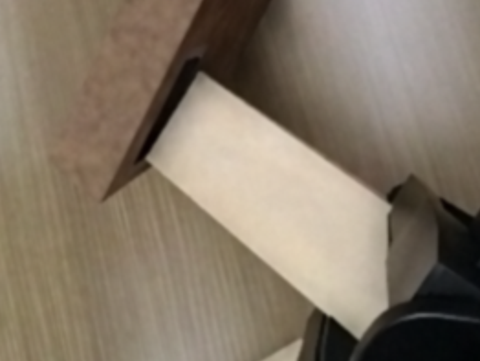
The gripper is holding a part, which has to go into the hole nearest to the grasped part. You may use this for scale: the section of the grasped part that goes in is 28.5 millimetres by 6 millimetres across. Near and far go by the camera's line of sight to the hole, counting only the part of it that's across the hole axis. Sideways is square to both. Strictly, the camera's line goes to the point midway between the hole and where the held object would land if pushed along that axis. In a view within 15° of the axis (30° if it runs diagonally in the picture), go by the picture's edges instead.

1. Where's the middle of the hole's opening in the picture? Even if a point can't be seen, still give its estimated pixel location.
(167, 109)
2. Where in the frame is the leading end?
(173, 113)
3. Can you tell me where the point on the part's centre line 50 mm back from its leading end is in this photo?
(329, 231)
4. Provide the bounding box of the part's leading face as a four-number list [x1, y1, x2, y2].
[142, 70, 202, 157]
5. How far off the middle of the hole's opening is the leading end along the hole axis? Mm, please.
1 mm
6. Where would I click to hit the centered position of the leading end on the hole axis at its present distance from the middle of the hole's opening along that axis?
(169, 111)
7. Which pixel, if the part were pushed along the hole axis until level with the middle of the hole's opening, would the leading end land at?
(171, 112)
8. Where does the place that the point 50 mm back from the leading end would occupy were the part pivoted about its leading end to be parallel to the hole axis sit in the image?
(332, 225)
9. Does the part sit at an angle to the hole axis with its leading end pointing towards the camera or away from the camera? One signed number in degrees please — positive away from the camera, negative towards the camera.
+3
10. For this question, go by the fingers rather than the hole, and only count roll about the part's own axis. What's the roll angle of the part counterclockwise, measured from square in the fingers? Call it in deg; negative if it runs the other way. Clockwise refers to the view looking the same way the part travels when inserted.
-16
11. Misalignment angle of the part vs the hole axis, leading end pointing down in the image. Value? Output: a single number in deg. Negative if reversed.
-2
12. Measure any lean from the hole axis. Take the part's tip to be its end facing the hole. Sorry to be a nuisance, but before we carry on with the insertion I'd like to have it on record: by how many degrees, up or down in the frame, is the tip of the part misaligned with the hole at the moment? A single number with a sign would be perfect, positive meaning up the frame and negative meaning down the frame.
+2°
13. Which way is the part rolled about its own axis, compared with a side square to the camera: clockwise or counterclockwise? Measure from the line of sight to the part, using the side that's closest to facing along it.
counterclockwise
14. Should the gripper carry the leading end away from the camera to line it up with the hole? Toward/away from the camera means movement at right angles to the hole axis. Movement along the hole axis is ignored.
no
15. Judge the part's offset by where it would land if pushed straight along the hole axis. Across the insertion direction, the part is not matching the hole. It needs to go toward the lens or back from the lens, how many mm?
Toward the lens, 5 mm.
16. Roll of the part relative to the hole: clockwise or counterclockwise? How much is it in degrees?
clockwise, 16°
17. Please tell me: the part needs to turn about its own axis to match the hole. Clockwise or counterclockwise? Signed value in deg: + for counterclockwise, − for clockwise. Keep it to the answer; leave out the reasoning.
+16
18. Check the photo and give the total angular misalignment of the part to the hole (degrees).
3°
